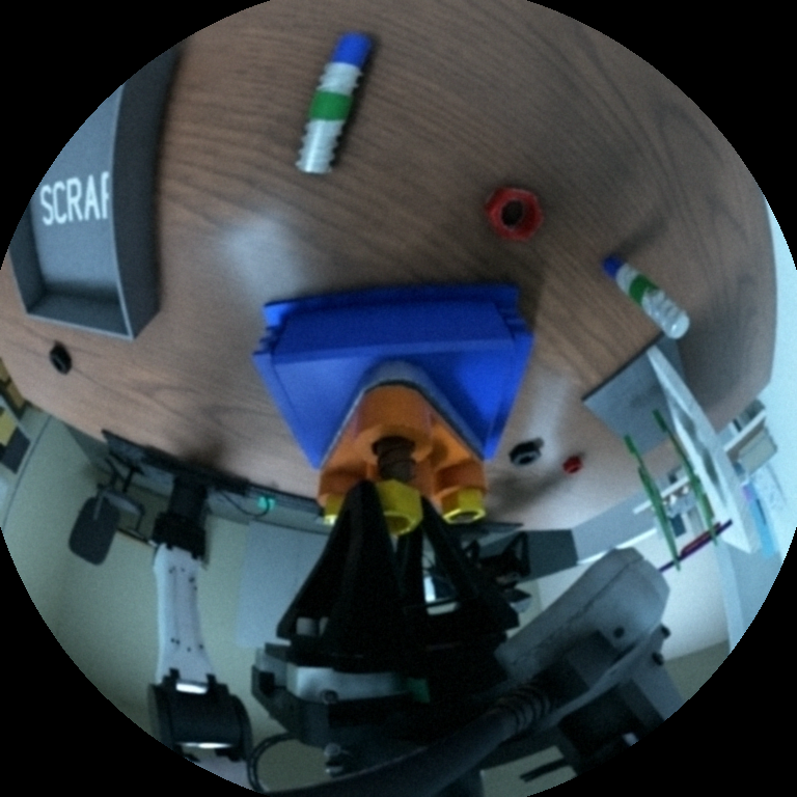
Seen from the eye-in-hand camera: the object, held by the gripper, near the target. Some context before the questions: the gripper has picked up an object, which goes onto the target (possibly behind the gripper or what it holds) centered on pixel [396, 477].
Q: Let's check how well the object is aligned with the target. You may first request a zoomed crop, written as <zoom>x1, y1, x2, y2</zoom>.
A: <zoom>340, 470, 450, 580</zoom>
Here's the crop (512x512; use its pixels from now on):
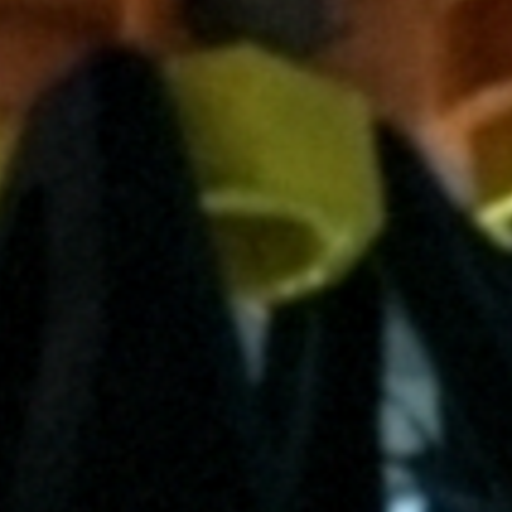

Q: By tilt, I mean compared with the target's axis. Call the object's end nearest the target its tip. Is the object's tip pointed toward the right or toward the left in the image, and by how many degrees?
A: Toward the left, 3°

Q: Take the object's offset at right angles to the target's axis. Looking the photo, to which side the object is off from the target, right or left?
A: Left

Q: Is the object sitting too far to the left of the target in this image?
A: Yes

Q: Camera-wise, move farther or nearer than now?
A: Nearer

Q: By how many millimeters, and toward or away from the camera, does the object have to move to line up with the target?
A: 6.1 mm toward the camera.

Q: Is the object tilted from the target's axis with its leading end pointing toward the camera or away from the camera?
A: away

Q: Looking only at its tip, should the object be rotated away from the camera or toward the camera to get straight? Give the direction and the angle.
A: Toward the camera, 6°
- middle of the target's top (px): (262, 36)
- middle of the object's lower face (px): (211, 123)
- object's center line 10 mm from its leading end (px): (217, 205)
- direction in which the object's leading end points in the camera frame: [-0.08, -0.66, 0.74]
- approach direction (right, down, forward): [-0.03, -0.74, 0.67]
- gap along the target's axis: 7.6 mm
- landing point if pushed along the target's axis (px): (211, 61)
